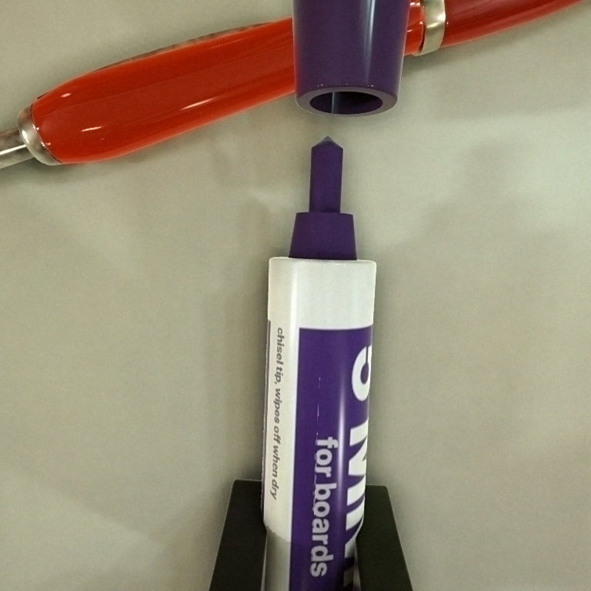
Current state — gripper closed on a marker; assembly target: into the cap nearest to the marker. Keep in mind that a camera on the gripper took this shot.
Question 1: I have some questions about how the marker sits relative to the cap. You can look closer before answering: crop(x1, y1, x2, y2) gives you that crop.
crop(140, 70, 460, 390)
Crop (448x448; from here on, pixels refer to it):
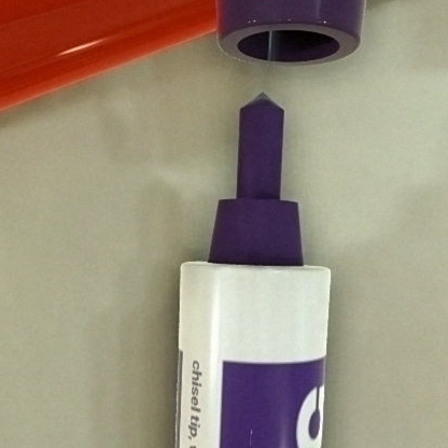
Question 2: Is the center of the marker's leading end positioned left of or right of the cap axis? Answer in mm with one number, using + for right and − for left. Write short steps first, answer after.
Leading end at [262, 91], cap at [288, 47]
Gap along the axis ≈ 4.9 mm
Pushed straight in, it lands at [264, 45]
Its miss has a component of 23.6 px left
Scale that way ≈ 9.14 px/mm
Offset = 23.6 / 9.14 = 2.6 mm
So: -2.6
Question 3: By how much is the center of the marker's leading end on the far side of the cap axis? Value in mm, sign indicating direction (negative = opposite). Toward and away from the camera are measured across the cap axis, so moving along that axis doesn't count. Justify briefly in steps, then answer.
Leading end at [262, 91], cap at [288, 47]
Gap along the axis ≈ 4.9 mm
Pushed straight in, it lands at [264, 45]
Its miss has a component of 1.2 px towards the camera
Scale that way ≈ 2.89 px/mm
Offset = 1.2 / 2.89 = 0.4 mm
So: -0.4
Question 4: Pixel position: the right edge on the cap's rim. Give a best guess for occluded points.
[340, 47]
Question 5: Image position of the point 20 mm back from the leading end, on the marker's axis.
[255, 273]
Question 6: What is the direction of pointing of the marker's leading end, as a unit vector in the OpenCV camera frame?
[0.04, -0.99, -0.11]
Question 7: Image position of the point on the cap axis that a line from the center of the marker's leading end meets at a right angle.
[286, 93]
